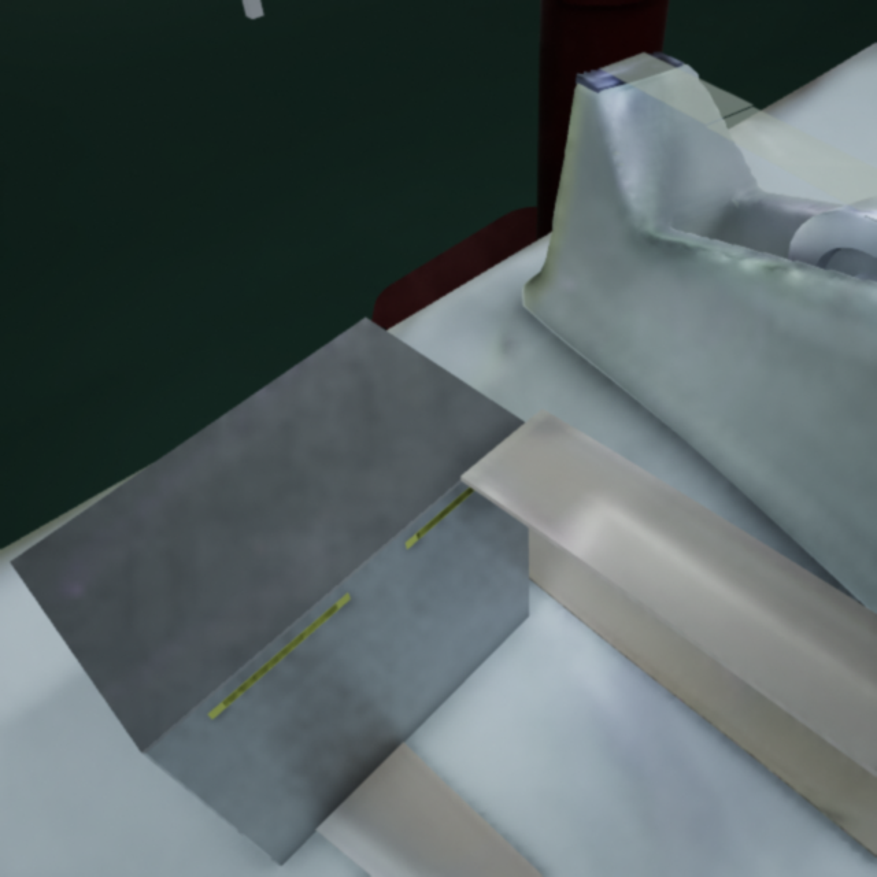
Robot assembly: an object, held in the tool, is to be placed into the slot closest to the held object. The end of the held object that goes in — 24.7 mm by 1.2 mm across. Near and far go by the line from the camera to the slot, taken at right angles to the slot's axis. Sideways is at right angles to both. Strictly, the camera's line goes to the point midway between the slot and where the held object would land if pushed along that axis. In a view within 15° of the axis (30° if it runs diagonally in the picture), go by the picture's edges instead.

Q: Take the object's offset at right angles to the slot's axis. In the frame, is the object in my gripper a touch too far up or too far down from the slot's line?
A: up

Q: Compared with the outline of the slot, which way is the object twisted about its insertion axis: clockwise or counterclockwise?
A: It's twisted clockwise.

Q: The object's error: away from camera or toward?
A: Toward the camera.

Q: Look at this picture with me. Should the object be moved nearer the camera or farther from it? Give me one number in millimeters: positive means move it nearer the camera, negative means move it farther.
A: -5.6 mm

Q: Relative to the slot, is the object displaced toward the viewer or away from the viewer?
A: Toward the viewer

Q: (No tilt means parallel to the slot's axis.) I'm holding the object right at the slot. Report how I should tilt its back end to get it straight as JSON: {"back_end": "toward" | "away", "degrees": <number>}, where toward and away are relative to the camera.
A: {"back_end": "away", "degrees": 2}

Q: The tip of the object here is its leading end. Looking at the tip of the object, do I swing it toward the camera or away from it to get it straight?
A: Toward

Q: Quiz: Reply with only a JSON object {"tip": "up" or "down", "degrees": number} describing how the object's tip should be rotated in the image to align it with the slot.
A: {"tip": "up", "degrees": 2}

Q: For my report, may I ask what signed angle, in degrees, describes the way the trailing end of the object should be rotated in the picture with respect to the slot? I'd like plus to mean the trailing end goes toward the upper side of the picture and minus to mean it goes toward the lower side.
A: -2°
